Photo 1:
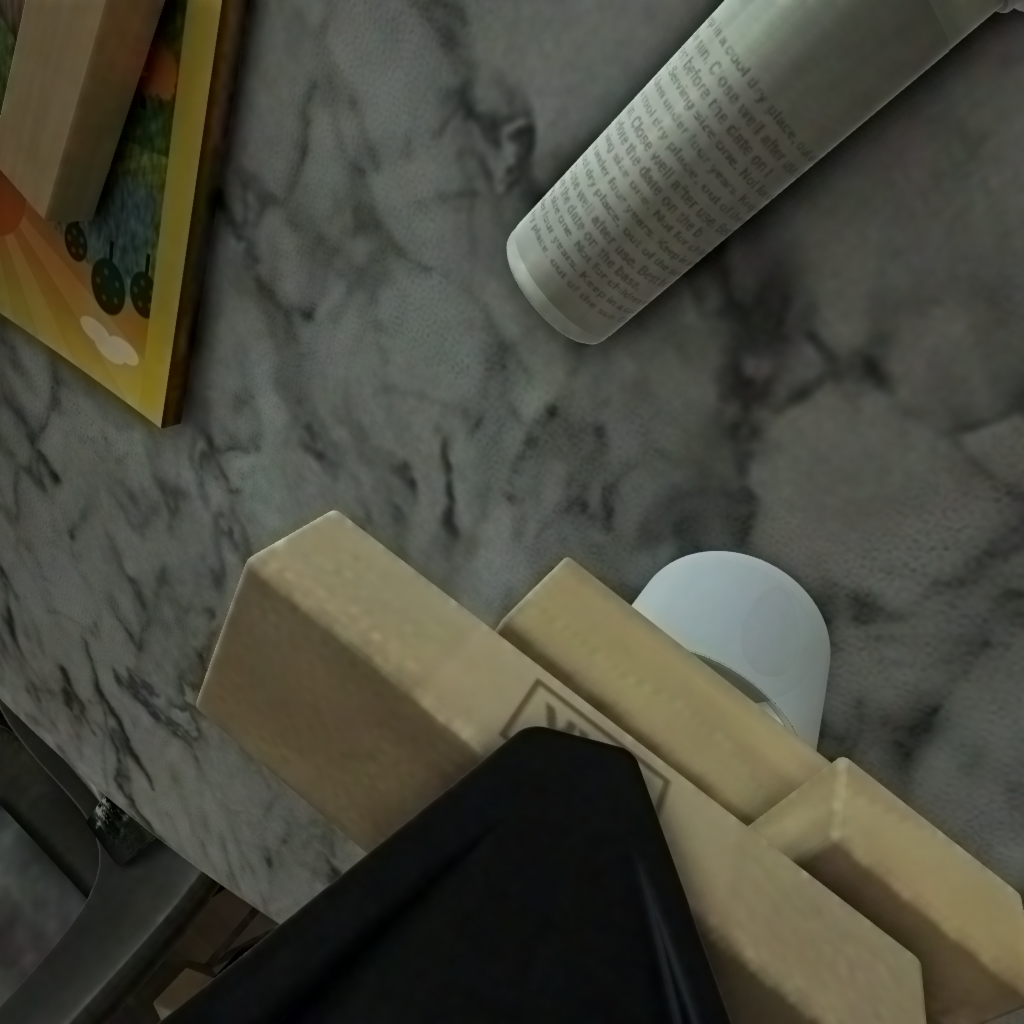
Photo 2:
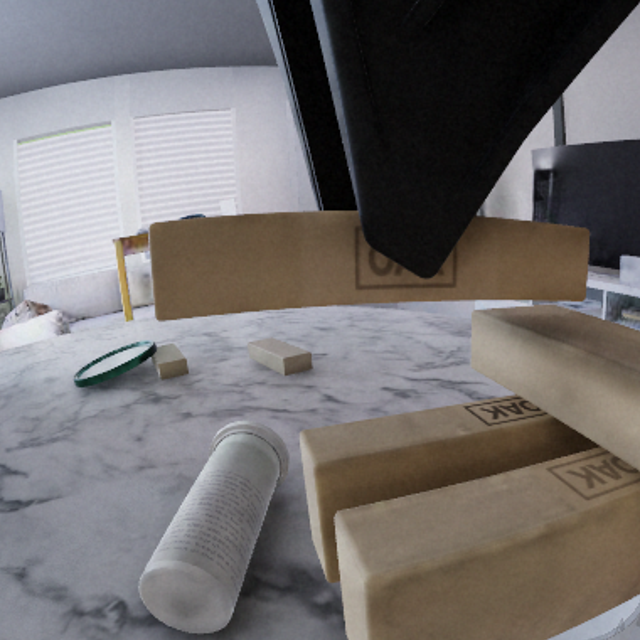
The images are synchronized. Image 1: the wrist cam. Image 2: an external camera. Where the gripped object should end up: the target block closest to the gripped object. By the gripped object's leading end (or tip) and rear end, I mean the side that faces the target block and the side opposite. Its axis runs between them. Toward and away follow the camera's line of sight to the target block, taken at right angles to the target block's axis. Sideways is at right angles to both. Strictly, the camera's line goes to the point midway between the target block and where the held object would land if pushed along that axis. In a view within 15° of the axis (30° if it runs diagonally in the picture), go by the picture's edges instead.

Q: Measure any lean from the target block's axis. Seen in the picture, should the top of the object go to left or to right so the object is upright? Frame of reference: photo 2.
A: left
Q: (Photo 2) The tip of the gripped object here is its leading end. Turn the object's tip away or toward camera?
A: away
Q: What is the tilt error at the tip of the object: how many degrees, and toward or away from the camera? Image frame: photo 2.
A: 2° toward the camera
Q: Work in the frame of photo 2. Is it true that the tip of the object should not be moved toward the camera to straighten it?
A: Yes
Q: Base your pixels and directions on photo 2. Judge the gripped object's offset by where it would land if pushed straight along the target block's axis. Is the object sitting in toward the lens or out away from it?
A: out
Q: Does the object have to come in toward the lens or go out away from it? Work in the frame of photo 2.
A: in
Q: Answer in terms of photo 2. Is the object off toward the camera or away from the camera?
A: away from the camera
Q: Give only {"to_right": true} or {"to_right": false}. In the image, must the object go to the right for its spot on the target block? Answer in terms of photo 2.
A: {"to_right": true}
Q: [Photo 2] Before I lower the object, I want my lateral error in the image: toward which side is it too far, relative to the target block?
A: The left.
